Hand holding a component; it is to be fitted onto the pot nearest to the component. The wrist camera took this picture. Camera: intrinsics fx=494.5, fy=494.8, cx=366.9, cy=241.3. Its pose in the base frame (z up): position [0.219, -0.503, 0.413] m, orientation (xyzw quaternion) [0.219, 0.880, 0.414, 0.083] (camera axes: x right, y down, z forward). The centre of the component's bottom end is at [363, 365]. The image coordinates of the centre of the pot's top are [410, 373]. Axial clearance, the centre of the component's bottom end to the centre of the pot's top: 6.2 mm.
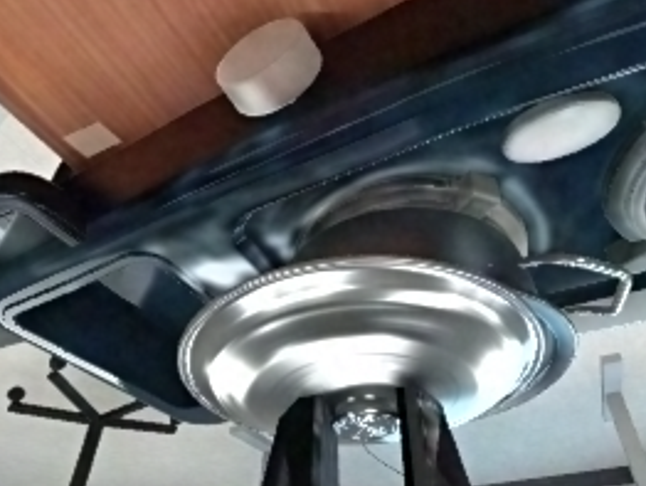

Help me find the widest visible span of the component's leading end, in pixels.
360 px
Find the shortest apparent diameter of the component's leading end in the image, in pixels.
185 px
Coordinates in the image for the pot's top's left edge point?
[249, 383]
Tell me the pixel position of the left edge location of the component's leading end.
[190, 379]
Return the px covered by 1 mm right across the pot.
3.2
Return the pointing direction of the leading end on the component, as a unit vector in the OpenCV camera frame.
[-0.05, -0.73, 0.68]
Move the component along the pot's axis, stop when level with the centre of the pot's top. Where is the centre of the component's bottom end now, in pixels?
[362, 345]
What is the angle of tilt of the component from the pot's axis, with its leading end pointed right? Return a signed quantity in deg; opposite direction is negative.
-1
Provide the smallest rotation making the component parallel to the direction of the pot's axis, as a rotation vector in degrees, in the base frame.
[-2, 2, 0]
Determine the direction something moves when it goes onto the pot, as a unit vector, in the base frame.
[0.00, 0.00, -1.00]
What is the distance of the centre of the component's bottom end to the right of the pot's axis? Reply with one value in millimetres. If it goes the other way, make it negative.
-13.5
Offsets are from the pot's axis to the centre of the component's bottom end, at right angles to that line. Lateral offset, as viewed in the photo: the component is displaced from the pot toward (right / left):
Left
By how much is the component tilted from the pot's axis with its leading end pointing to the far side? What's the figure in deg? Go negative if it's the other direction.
3
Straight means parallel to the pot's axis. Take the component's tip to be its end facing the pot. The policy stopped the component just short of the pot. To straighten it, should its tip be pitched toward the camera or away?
Its tip should be pitched toward the camera.
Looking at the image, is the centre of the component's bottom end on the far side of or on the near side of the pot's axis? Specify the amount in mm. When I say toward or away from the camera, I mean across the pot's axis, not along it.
near side, 19.9 mm
